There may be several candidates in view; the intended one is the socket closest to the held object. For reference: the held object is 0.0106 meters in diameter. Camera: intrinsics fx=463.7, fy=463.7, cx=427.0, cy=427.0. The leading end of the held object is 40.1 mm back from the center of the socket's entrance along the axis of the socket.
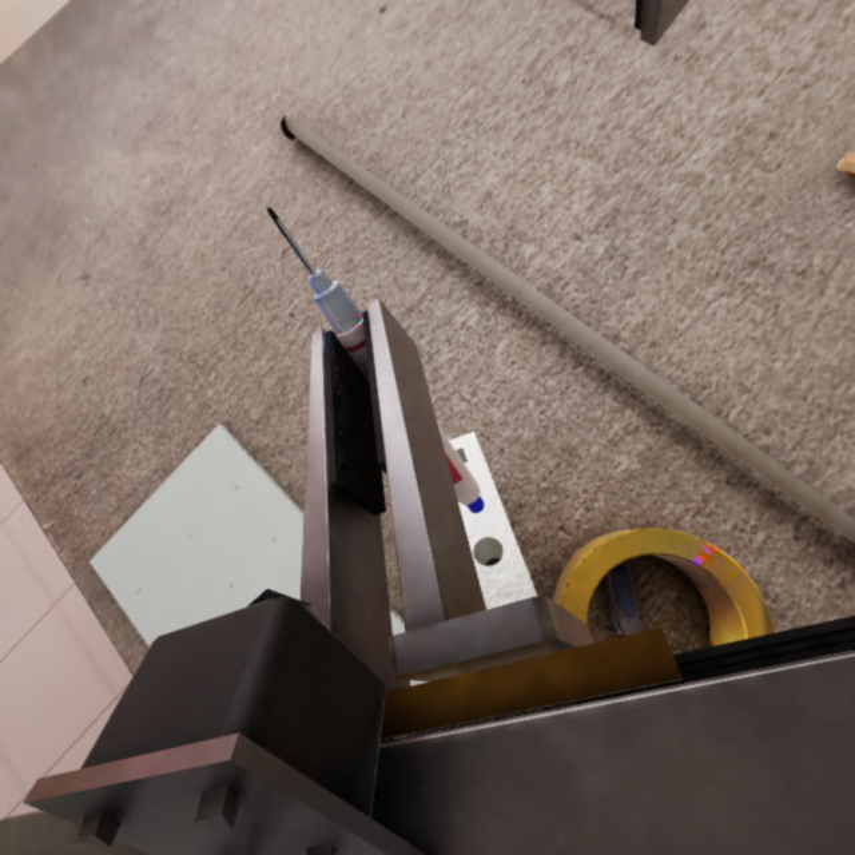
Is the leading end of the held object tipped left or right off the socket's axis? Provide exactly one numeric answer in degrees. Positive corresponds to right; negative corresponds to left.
10

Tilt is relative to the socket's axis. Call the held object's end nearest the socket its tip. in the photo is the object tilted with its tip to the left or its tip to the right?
right

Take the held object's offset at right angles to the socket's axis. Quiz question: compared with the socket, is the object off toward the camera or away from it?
Away from it

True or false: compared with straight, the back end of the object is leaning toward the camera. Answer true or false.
false

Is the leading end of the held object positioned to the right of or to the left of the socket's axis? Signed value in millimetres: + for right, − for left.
2.7

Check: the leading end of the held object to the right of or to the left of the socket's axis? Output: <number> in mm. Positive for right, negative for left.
2.7

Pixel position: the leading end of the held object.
(477, 507)

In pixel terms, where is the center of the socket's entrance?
(488, 551)

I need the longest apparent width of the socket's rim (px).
30 px

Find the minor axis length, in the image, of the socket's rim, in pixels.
29 px

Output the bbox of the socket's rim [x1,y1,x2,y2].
[473, 537, 503, 566]

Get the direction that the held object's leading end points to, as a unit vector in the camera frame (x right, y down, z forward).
[0.47, 0.68, 0.56]

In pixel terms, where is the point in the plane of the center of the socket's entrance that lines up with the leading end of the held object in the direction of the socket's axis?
(492, 546)

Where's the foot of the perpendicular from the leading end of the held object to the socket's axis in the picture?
(473, 513)

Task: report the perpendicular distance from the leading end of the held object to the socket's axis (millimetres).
3.2 mm
